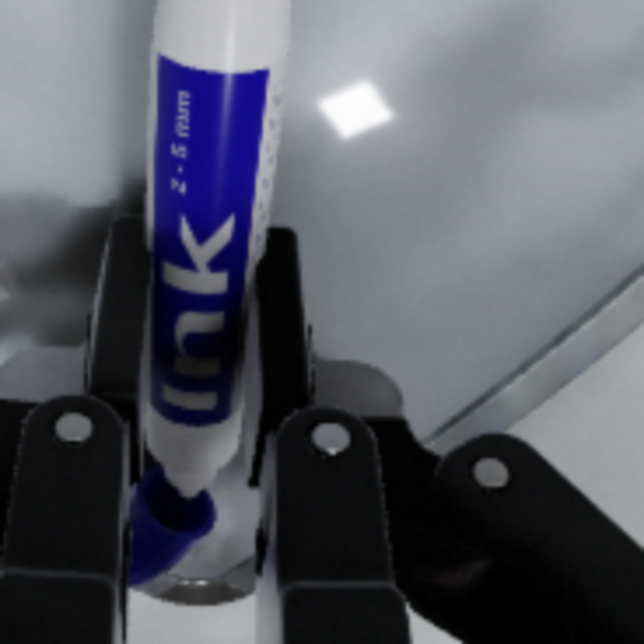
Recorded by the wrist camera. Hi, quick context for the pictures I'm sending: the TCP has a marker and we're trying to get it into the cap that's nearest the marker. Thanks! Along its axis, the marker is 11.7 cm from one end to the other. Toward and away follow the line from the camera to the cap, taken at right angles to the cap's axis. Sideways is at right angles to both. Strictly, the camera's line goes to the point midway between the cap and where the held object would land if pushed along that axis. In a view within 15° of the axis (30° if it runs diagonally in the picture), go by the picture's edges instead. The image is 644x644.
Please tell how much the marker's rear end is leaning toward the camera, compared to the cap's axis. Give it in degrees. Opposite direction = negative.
17
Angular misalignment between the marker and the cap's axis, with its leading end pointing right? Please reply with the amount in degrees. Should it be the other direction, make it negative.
20
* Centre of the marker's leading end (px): [189, 490]
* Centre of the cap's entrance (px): [176, 502]
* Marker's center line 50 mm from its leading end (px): [200, 317]
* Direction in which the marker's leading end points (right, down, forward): [-0.11, 0.87, 0.48]
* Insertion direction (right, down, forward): [-0.52, 0.78, 0.34]
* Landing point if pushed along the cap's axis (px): [179, 501]
